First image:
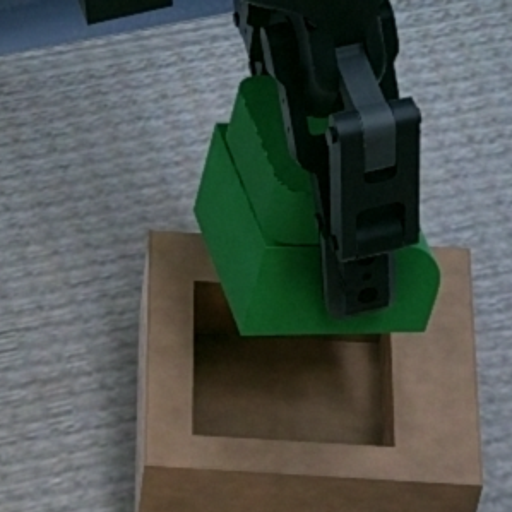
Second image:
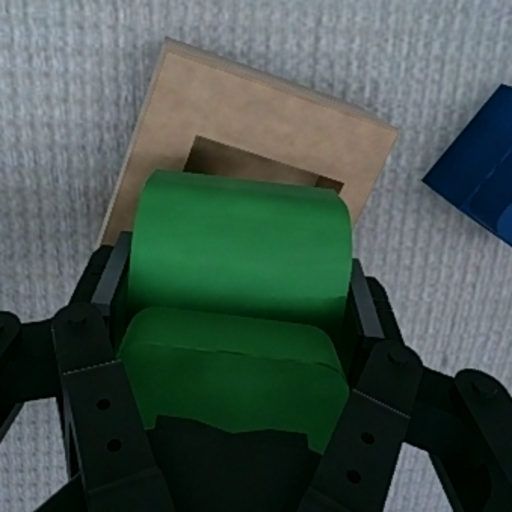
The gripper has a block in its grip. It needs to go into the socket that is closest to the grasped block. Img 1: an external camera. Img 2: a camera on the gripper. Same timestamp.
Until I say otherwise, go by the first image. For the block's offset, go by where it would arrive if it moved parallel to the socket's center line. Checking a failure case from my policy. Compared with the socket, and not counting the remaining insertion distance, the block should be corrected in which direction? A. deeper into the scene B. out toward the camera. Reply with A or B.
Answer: B
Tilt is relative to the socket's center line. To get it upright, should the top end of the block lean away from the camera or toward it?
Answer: toward
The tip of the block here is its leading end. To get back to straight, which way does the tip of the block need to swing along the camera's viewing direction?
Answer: Away from the camera
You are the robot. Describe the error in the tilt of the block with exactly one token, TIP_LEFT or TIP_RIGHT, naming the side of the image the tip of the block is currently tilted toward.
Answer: TIP_LEFT
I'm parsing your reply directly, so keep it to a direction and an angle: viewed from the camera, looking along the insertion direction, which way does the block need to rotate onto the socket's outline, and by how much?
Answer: clockwise 13°
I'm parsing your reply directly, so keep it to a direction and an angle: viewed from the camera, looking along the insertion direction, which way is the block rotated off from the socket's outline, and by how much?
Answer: counterclockwise 13°
